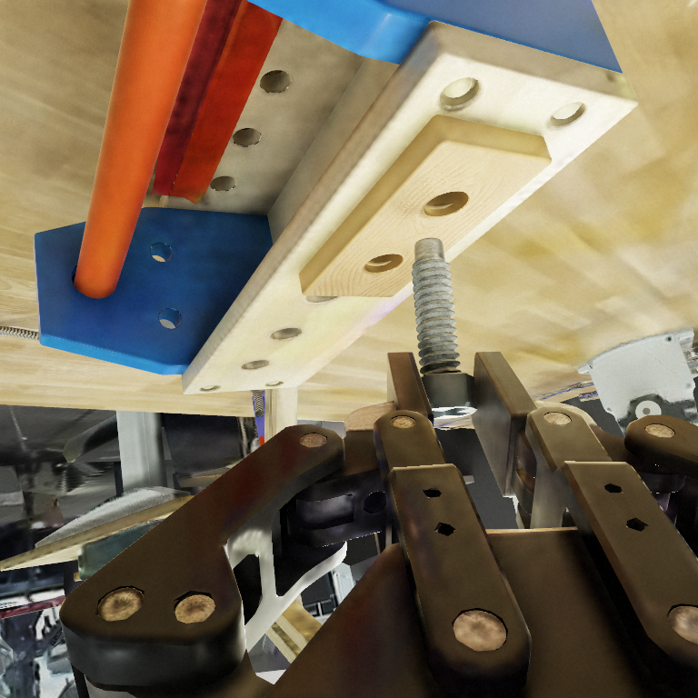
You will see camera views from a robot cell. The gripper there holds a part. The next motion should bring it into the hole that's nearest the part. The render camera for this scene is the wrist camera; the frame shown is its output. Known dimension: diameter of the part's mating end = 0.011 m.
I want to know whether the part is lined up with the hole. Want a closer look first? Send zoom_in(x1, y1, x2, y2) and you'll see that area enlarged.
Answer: zoom_in(310, 160, 520, 370)
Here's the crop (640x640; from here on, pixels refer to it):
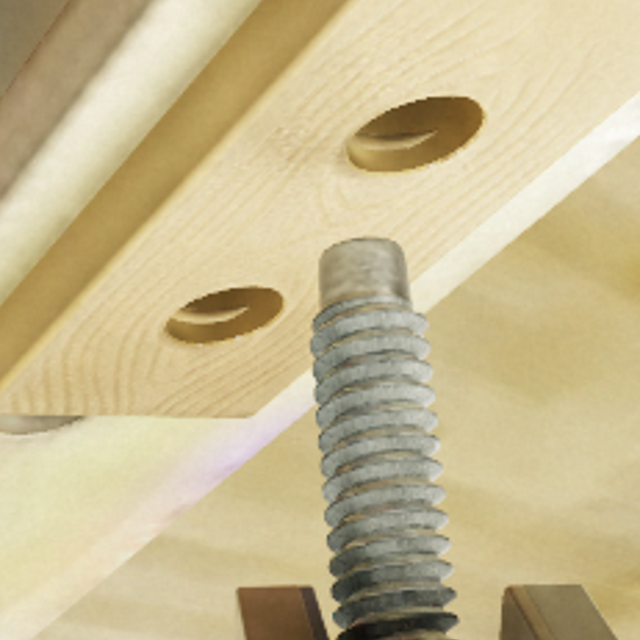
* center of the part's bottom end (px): [360, 252]
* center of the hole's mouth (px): [416, 137]
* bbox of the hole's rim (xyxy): [348, 96, 485, 175]
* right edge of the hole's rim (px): [485, 114]
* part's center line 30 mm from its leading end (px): [388, 549]
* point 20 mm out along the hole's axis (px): [470, 320]
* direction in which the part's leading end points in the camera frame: [-0.05, -0.96, 0.28]
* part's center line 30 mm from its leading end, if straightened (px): [441, 539]
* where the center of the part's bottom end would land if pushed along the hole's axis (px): [336, 167]
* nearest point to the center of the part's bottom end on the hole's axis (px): [441, 223]
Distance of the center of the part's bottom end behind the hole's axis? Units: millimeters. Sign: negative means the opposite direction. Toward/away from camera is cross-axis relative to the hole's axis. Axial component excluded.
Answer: 0.7
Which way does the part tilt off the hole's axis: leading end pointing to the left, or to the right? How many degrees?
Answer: right, 9 degrees
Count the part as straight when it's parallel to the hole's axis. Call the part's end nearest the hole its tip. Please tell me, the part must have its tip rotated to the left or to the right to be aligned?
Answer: To the left.
